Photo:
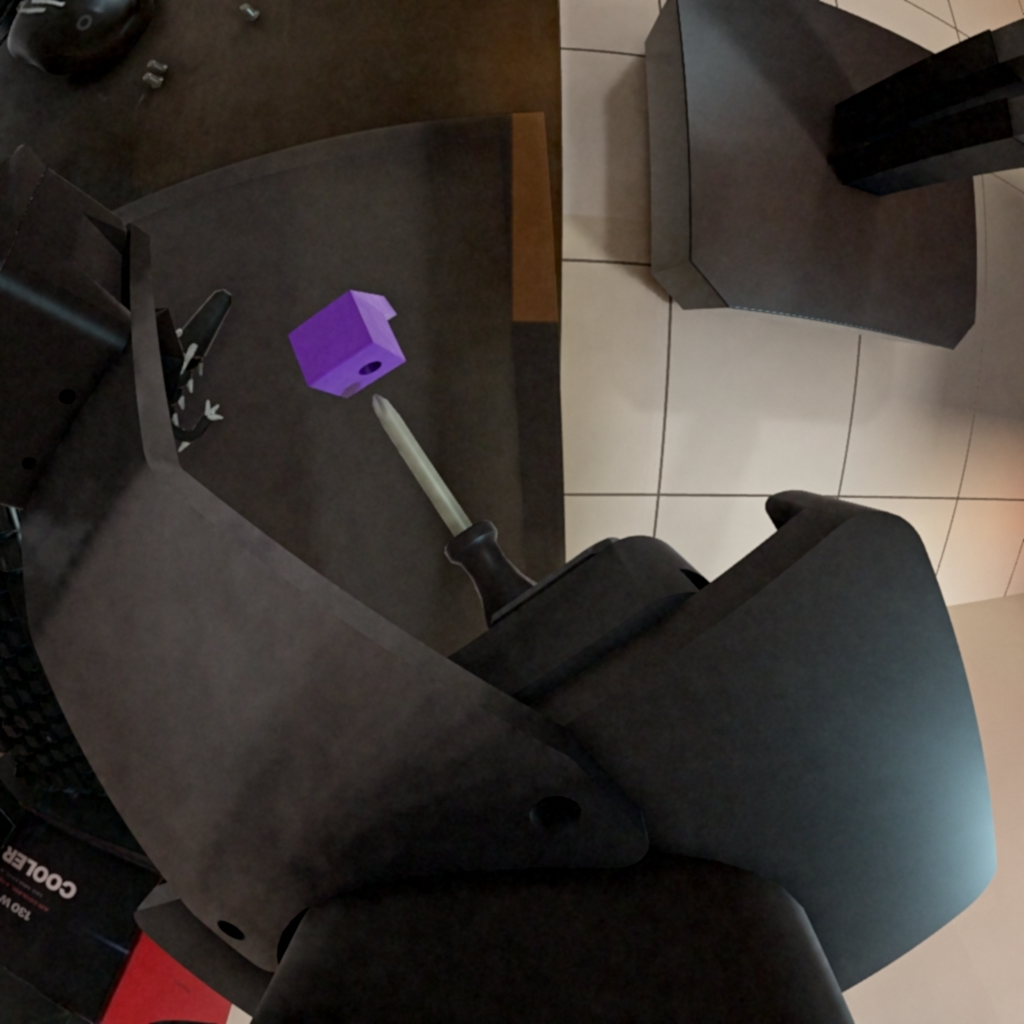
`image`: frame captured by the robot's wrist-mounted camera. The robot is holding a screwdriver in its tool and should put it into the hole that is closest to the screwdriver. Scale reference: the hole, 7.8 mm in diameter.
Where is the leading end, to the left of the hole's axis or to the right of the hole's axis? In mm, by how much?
2 mm left
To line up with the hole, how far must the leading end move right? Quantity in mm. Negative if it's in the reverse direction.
+2
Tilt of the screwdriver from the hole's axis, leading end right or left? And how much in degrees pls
7.3 deg left
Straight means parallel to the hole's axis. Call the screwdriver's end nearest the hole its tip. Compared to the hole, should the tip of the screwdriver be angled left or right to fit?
Right.
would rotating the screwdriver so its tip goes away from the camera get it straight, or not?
no
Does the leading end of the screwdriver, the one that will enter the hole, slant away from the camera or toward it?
away
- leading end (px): (374, 395)
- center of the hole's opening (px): (370, 368)
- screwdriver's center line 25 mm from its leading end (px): (415, 458)
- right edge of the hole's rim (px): (381, 363)
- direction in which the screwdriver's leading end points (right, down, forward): [-0.56, -0.80, 0.20]
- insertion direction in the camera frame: [-0.44, -0.90, 0.04]
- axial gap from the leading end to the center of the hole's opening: 9 mm
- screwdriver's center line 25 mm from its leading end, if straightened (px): (407, 467)
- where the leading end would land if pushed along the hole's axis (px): (364, 372)
